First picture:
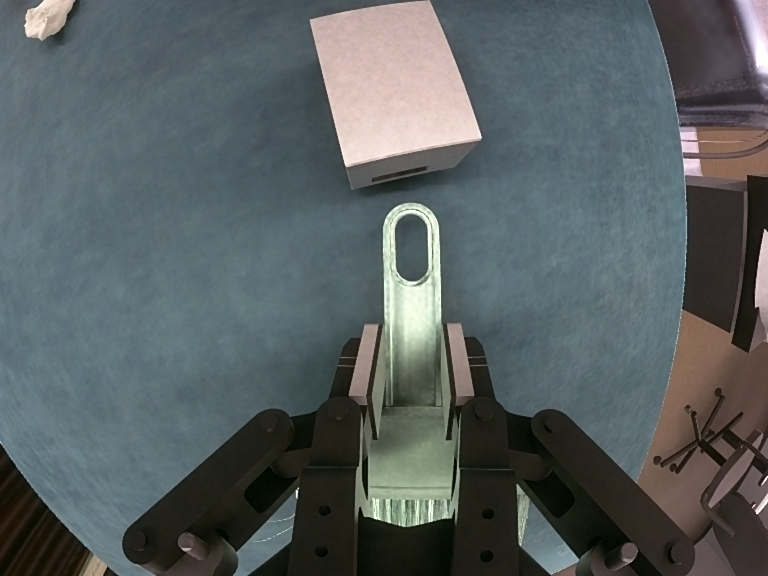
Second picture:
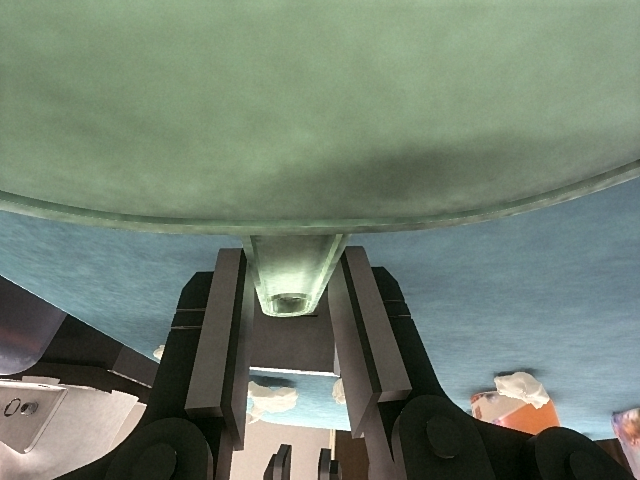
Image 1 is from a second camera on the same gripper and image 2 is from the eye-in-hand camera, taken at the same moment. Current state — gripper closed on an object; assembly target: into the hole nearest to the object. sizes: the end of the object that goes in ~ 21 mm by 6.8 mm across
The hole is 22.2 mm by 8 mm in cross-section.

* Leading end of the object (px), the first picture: x=410, y=203
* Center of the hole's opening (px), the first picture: x=400, y=173
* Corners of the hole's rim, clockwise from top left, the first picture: x=371, y=177, x=429, y=165, x=426, y=170, x=371, y=182
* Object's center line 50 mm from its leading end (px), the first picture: x=413, y=336
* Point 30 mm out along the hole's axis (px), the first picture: x=419, y=249
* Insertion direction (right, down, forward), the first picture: [-0.24, -0.96, -0.10]
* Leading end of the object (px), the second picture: x=288, y=308
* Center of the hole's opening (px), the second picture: x=295, y=307
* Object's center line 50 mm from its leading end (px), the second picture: x=292, y=267
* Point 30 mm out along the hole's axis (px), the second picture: x=281, y=289
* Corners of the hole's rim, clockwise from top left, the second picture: x=272, y=297, x=319, y=299, x=318, y=317, x=270, y=314
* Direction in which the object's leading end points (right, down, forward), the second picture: [-0.12, 0.43, 0.90]
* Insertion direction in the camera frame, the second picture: [0.10, 0.42, 0.90]
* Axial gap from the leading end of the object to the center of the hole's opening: 12.6 mm
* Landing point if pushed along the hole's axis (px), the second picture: x=293, y=314
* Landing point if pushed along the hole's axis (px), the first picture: x=401, y=171
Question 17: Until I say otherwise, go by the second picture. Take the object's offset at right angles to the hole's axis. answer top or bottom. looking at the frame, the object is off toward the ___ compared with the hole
bottom
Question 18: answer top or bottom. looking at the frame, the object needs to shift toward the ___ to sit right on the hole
top
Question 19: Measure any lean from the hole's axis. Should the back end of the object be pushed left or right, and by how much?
Left, 12.5°
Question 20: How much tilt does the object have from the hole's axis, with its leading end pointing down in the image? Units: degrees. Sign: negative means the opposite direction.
0.5
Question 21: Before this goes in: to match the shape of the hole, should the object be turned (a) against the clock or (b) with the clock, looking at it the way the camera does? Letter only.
b
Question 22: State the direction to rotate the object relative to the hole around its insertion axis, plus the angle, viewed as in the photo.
clockwise, 8.0°
